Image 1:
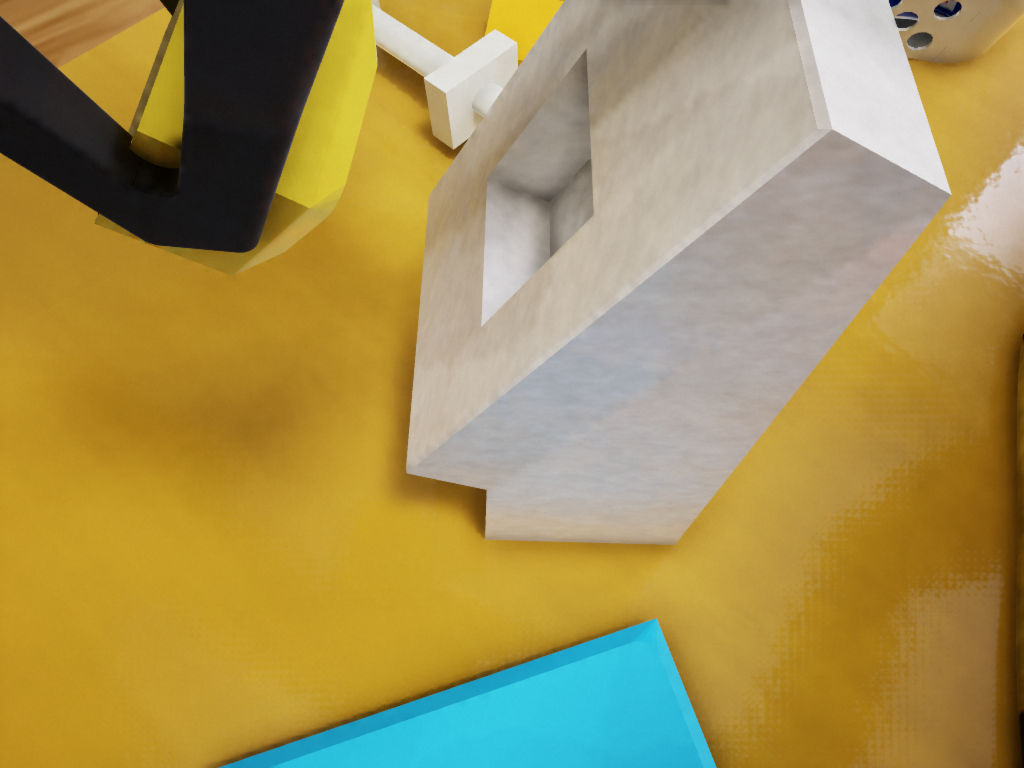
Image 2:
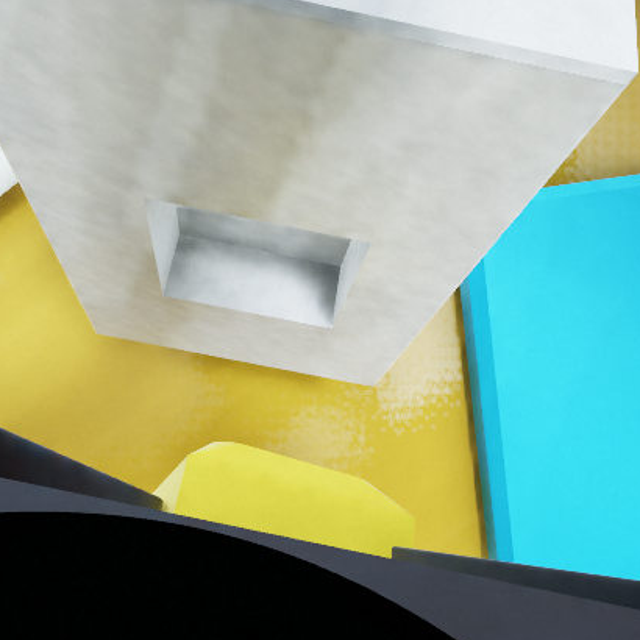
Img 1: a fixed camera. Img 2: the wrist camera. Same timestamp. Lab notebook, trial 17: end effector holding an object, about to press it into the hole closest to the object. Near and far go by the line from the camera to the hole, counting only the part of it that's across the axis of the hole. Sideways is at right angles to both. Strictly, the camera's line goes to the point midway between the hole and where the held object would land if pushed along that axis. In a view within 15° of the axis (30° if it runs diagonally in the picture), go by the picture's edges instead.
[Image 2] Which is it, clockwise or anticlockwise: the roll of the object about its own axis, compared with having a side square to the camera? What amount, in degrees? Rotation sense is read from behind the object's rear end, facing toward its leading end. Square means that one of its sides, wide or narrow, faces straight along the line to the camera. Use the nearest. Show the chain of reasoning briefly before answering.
Across its leading end, its midline runs from [186, 456] to [349, 501]
Square to the camera, that would run from [184, 463] to [357, 495]
So it's rolled about 17° clockwise
So: Clockwise, 17°

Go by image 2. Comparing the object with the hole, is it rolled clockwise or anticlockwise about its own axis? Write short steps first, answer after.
Across its leading end, its midline runs from [186, 456] to [349, 501]
Matched to the hole, that would run from [184, 462] to [356, 496]
So it's rolled about 14° clockwise
So: Clockwise

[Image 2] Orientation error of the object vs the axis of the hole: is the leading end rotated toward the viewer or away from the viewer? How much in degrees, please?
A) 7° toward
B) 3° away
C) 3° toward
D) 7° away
D

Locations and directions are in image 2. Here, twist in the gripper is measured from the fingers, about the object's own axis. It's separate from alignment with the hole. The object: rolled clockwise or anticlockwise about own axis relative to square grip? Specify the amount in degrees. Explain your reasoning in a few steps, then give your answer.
Across its leading end, its midline runs from [186, 456] to [349, 501]
Square in the fingers, that would run from [184, 461] to [355, 498]
So it's rolled about 11° clockwise
So: Clockwise, 11°
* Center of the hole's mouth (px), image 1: [531, 193]
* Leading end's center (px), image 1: [326, 159]
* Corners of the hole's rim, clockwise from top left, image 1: [586, 48], [593, 214], [481, 326], [487, 177]
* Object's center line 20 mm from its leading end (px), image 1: [185, 90]
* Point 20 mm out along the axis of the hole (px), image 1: [423, 149]
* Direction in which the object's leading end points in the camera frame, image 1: [0.80, 0.30, 0.52]
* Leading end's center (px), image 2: [271, 479]
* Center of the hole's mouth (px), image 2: [252, 273]
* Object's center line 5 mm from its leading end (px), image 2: [265, 511]
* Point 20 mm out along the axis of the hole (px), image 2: [229, 379]
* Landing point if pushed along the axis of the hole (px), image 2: [305, 282]
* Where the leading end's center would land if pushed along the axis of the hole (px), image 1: [532, 236]
